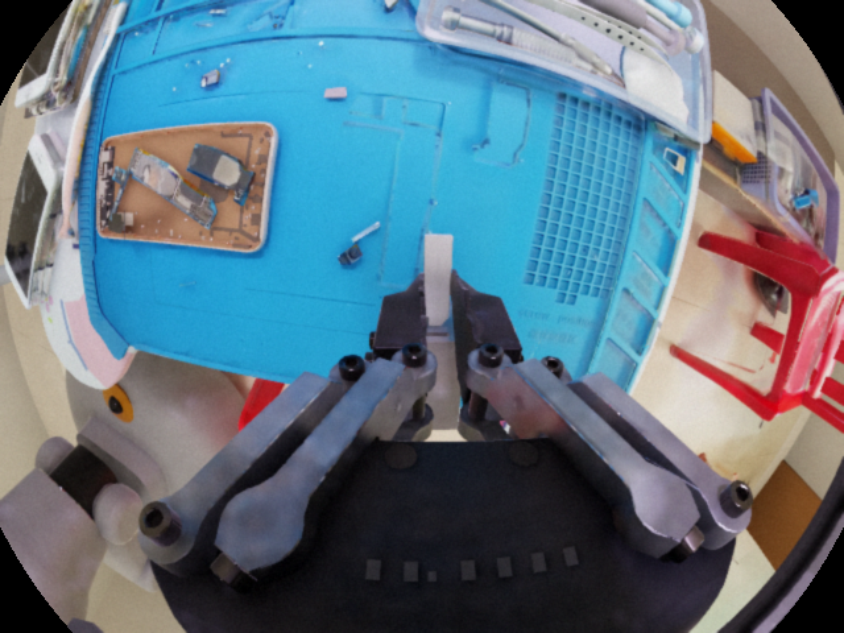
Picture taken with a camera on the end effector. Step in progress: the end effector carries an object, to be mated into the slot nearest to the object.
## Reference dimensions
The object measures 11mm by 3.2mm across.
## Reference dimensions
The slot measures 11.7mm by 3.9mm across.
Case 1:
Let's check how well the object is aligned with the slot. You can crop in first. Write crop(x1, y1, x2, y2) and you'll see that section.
crop(340, 230, 490, 380)
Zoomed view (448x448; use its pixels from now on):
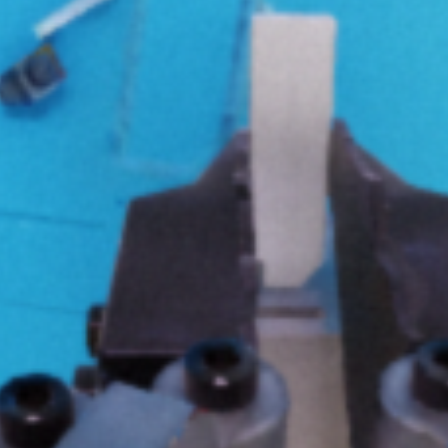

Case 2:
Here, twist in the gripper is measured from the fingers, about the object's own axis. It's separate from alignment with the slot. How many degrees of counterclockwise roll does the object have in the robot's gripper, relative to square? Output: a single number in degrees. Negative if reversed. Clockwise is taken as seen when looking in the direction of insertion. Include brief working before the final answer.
Across its leading end, its midline runs from (262, 284) to (306, 284)
Square in the fingers, that would run from (262, 284) to (306, 285)
So it's rolled about 1° counterclockwise
Final answer: 1

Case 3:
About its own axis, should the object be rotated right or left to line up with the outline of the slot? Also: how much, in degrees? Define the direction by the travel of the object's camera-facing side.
right, 1°

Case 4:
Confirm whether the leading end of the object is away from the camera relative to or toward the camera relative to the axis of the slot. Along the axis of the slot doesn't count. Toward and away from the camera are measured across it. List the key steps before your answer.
Leading end at (284, 284), slot at (282, 312)
Gap along the axis ≈ 1.4 mm
Pushed straight in, it lands at (283, 293)
Its miss has a component of 19.0 px away from the camera
Scale that way ≈ 2.81 px/mm
Offset = 19.0 / 2.81 = 6.8 mm
Final answer: away

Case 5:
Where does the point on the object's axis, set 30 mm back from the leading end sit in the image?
(292, 74)

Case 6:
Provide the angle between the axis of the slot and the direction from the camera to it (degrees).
66°

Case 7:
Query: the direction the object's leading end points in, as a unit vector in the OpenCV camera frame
[-0.02, 0.93, 0.36]

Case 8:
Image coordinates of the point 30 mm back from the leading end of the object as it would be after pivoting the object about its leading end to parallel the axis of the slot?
(293, 74)

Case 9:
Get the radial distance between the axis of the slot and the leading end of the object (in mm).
6.7 mm
